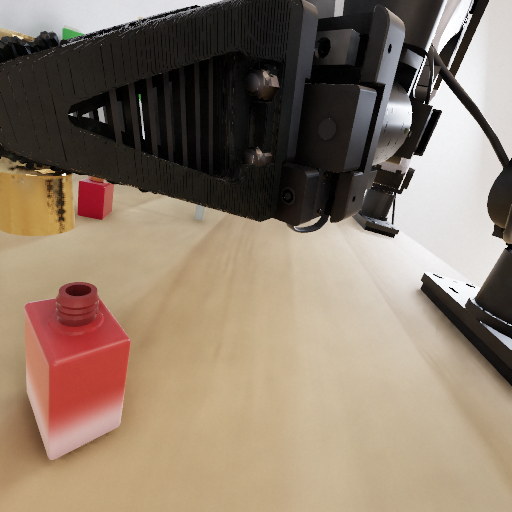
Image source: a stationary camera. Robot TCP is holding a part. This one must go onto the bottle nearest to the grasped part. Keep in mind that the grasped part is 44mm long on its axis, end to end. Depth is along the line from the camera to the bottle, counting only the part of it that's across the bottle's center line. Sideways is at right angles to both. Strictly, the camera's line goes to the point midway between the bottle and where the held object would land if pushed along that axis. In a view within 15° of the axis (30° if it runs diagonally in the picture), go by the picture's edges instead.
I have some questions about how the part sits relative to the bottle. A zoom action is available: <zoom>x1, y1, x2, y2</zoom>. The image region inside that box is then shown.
<zoom>0, 150, 200, 350</zoom>
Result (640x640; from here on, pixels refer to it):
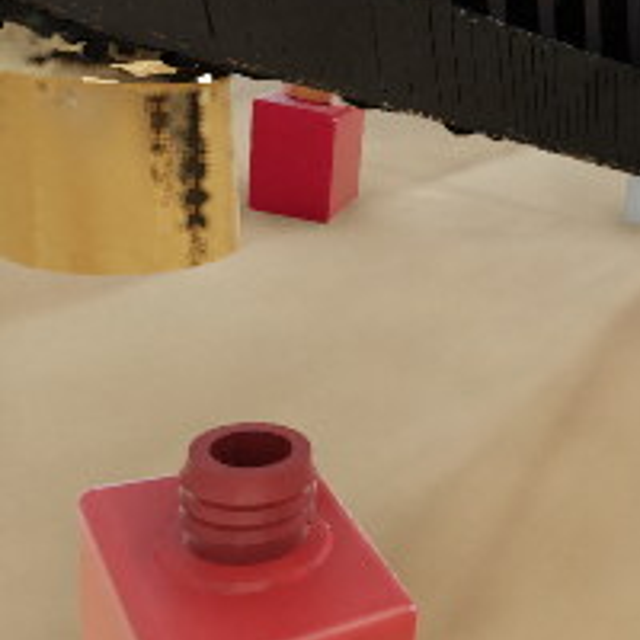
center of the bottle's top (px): (252, 448)
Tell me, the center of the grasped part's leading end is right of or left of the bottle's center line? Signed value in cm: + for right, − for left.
-1.0
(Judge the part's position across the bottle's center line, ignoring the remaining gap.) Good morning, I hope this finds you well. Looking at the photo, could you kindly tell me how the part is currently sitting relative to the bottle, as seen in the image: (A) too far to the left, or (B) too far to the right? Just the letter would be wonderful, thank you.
A
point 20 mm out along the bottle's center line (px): (261, 249)
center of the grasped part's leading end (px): (124, 240)
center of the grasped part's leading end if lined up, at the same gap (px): (260, 273)
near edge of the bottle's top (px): (254, 478)
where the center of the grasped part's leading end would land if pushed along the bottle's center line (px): (125, 420)
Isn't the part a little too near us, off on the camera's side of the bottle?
No
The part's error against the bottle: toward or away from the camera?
Away
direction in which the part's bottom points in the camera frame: [-0.17, 0.91, 0.37]
